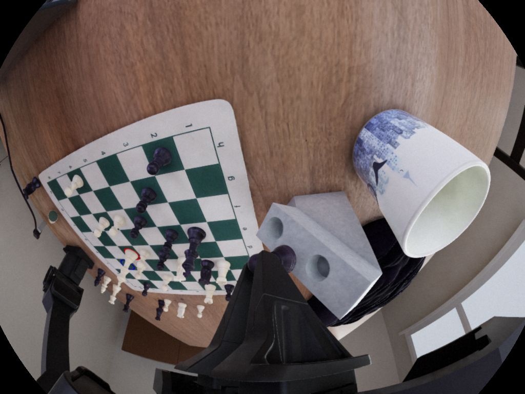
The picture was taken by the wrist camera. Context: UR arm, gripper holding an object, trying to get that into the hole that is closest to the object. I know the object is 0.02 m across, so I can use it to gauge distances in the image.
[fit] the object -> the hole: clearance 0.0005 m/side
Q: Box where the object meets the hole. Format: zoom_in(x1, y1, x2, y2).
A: zoom_in(230, 210, 350, 330)
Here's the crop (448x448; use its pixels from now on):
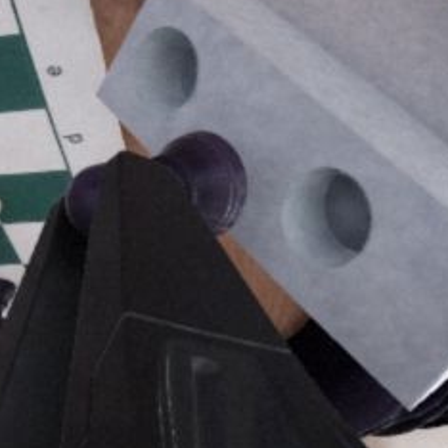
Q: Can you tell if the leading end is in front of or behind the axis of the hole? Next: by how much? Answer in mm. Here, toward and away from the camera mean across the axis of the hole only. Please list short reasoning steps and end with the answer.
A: Leading end at (202, 184), hole at (324, 218)
Gap along the axis ≈ 26.5 mm
Pushed straight in, it lands at (280, 175)
Its miss has a component of 37.2 px away from the viewer
Scale that way ≈ 4.14 px/mm
Offset = 37.2 / 4.14 = 9.0 mm
Final answer: behind, 9.0 mm
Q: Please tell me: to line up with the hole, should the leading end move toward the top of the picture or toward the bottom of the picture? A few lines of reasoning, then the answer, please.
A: Leading end at (202, 184), hole at (324, 218)
Gap along the axis ≈ 26.5 mm
Pushed straight in, it lands at (280, 175)
Its miss has a component of 50.1 px toward the top of the picture
Scale that way ≈ 4.76 px/mm
Offset = 50.1 / 4.76 = 10.5 mm
Final answer: down
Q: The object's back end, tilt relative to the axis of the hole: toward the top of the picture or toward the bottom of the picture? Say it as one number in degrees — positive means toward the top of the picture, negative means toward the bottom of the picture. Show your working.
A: Leading end at (202, 184)
30 mm back along its center line: (83, 204)
If it were straight, that would be at (81, 195)
The difference has a component of 9.5 px toward the bottom of the picture
At about 6.39 px/mm, that's 9.5 / 6.39 = 1.5 mm
Its back end leans asin(1.5 / 30) = 3° that way, so its leading end points toward the top of the picture
Final answer: -3
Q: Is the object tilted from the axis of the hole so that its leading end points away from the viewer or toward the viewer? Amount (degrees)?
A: 0 degrees
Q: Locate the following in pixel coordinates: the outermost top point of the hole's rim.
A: (316, 167)
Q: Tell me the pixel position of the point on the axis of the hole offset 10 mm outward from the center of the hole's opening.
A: (299, 224)
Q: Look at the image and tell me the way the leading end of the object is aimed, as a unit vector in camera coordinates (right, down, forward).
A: [0.69, 0.12, 0.71]
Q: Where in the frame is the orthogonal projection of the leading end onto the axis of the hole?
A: (251, 235)
